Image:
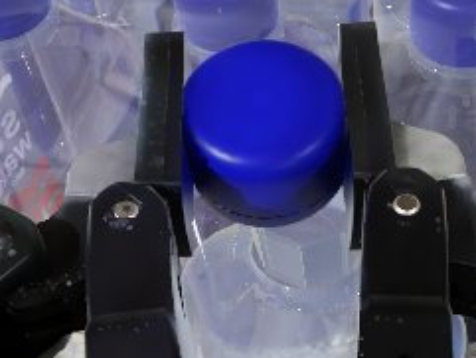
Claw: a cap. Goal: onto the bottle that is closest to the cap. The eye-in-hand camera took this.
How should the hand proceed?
Swing the cap's top 6° away from the viewer, pivoting on its bottom. Move the cap 0.0057 m to the right. Then push it straight on.
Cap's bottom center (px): [269, 159]
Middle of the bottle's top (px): [304, 198]
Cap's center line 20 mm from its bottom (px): [260, 99]

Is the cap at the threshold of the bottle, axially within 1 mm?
No
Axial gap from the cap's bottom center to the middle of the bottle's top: 0.0155 m
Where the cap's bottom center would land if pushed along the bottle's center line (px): [276, 203]
